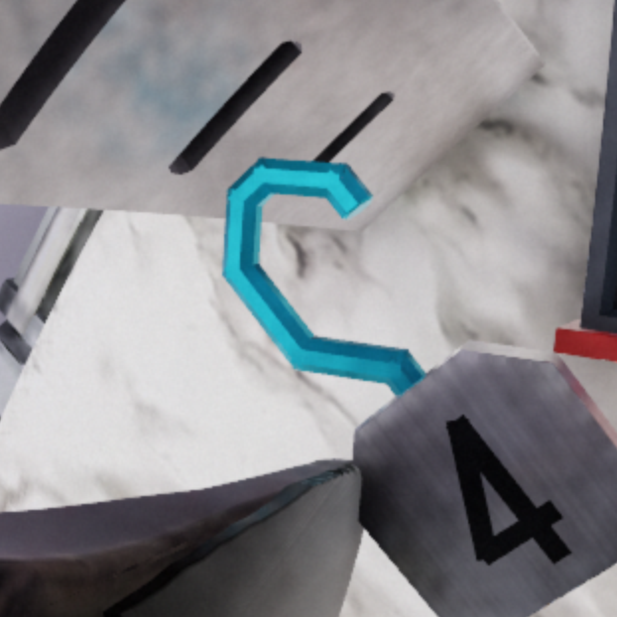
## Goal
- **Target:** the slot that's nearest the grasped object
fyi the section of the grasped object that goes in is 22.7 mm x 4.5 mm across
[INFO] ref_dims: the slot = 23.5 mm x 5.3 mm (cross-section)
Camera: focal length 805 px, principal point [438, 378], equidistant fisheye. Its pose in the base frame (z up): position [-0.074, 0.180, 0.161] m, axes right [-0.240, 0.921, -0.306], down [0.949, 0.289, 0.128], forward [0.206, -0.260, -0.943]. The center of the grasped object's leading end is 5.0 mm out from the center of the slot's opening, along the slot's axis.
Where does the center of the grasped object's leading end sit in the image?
[246, 173]

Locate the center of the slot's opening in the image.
[234, 109]

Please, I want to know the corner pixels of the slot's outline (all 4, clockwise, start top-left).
[287, 36], [307, 47], [187, 175], [163, 172]

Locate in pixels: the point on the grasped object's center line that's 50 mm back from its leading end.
[481, 474]

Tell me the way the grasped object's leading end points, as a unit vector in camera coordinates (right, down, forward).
[-0.62, -0.79, -0.05]

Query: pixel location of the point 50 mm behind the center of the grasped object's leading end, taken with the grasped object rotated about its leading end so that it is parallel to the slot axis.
[485, 479]

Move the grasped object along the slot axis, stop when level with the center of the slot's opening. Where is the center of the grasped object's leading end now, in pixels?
[225, 147]

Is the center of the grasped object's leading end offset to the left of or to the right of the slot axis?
Left

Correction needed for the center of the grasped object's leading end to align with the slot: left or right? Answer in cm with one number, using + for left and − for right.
-0.4

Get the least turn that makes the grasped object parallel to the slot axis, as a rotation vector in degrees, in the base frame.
[6, -4, 3]

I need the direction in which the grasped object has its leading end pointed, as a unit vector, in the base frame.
[-0.61, -0.78, 0.13]

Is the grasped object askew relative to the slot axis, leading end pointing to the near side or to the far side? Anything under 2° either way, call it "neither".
Near side

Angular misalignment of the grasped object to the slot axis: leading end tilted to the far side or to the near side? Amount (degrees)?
Near side, 8°

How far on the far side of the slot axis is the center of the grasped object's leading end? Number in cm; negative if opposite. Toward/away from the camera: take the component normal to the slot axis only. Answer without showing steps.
0.7

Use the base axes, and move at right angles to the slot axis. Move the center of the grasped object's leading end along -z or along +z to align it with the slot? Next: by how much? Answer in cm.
+z, 0.5 cm
